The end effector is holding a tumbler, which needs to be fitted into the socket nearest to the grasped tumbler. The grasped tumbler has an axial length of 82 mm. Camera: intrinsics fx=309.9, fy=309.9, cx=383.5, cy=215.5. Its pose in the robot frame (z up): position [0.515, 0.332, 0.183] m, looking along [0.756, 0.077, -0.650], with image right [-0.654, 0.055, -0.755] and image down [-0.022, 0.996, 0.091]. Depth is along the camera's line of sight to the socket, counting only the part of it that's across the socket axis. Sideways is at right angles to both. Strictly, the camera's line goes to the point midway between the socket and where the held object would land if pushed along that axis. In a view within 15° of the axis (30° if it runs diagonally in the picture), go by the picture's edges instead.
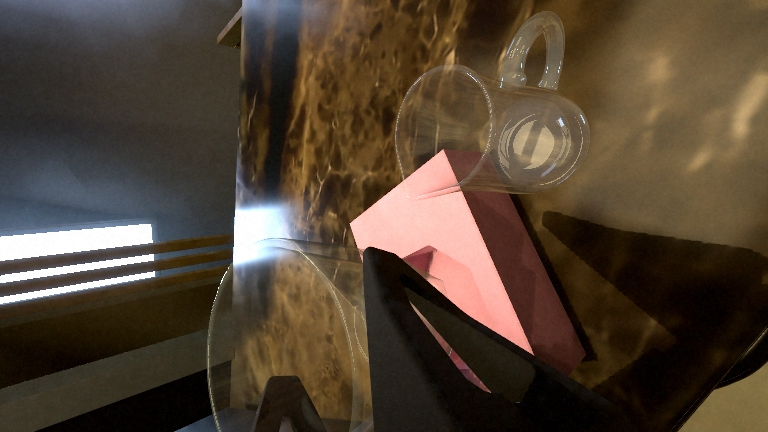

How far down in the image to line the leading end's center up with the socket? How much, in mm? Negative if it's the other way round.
+0.5
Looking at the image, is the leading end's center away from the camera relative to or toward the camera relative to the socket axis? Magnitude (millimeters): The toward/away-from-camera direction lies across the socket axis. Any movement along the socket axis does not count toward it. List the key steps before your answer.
Leading end at [404, 320], socket at [434, 308]
Gap along the axis ≈ 27.3 mm
Pushed straight in, it lands at [438, 305]
Its miss has a component of 4.9 px toward the camera
Scale that way ≈ 1.21 px/mm
Offset = 4.9 / 1.21 = 4.0 mm
Final answer: toward, 4.0 mm
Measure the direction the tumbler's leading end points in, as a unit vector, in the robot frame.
[0.21, 0.20, -0.96]
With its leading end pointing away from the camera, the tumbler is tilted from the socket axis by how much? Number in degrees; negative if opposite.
+16
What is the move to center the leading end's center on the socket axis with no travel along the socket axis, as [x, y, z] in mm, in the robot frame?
[3.2, 2.4, 0.0]
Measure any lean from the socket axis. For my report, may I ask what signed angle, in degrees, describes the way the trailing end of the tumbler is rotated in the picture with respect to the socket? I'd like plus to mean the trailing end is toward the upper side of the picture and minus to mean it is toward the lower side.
+4°
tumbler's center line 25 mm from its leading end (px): [375, 328]
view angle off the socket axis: 45 degrees
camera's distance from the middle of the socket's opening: 19.3 cm
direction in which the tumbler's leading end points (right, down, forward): [0.60, 0.10, 0.79]
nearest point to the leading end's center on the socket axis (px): [400, 322]
